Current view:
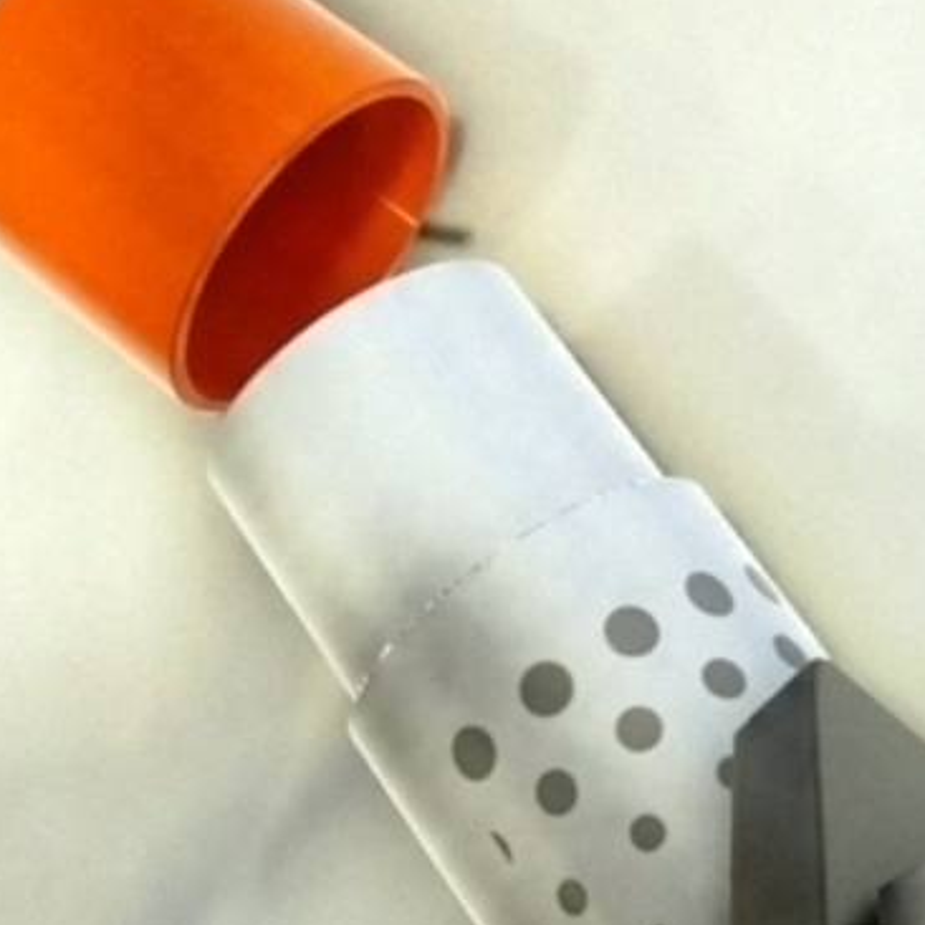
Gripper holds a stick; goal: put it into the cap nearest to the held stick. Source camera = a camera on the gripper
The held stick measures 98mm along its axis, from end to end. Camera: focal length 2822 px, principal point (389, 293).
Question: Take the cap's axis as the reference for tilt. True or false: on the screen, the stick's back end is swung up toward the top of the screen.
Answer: False
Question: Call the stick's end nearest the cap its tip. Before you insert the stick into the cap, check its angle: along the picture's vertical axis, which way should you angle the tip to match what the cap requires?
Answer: Down
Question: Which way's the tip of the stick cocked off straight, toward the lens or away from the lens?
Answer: Away
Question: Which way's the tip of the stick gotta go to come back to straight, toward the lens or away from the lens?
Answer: Toward
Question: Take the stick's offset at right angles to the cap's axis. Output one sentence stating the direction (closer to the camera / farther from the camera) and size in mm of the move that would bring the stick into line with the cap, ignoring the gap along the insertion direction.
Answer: Move it 2 mm farther from the camera.
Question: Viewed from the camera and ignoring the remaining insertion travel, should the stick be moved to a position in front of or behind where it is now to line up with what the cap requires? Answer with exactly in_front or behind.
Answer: behind
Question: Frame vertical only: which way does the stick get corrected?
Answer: Toward the top
